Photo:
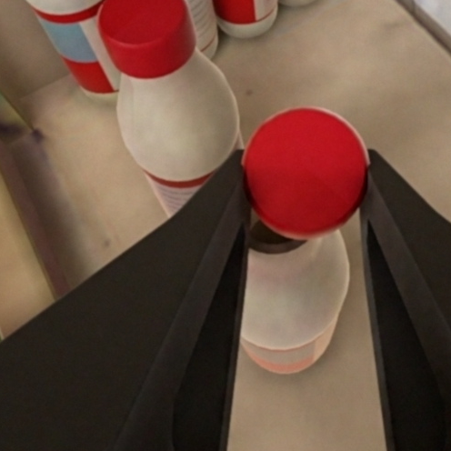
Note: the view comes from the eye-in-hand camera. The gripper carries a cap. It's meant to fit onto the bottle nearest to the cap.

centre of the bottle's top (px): (275, 203)
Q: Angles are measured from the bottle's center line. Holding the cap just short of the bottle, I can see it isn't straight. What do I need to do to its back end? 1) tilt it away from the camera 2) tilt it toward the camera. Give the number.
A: 1
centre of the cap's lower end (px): (305, 177)
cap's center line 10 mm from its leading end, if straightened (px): (305, 157)
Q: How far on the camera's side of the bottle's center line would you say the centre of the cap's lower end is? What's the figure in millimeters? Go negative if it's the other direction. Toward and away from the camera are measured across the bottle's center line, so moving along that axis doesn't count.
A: -4
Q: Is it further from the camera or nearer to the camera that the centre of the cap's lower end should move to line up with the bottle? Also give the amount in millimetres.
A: nearer, 4 mm
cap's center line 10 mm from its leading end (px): (305, 170)
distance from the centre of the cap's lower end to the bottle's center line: 8 mm
